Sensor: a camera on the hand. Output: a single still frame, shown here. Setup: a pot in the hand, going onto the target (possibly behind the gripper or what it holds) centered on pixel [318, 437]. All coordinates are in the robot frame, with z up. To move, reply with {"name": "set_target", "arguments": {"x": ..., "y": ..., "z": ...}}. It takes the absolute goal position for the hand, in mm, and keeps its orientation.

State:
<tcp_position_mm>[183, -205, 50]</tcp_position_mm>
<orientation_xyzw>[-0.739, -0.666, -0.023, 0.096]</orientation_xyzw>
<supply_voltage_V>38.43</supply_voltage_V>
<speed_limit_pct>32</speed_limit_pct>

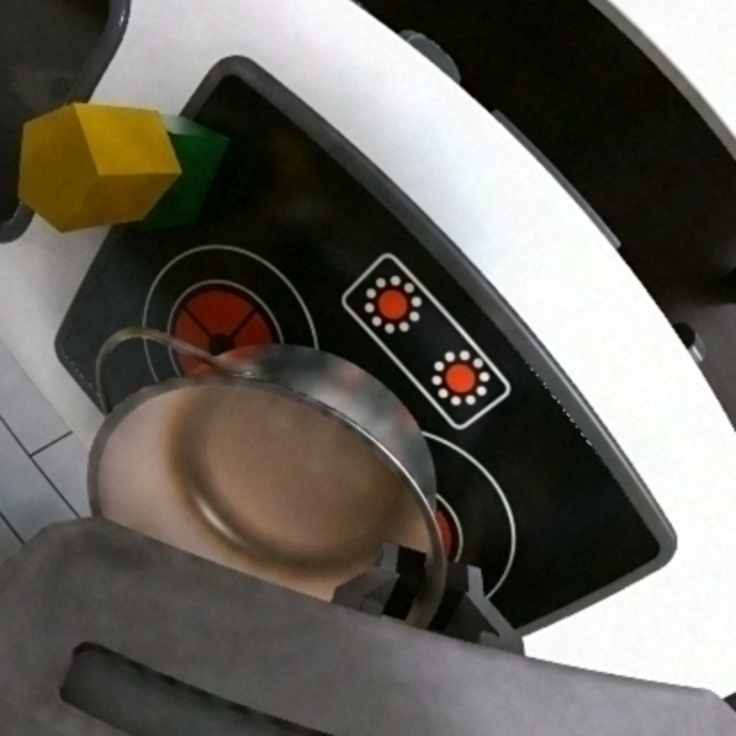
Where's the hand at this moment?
[183, -205, 50]
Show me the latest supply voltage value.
38.43 V
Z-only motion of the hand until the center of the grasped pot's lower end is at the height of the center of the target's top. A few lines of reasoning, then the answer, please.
Now at [183, -205, 50]
Move by [0, 0, -24]
x: 183 + 0 = 183
y: -205 + 0 = -205
z: 50 - 24 = 26
Answer: {"name": "set_target", "arguments": {"x": 183, "y": -205, "z": 26}}
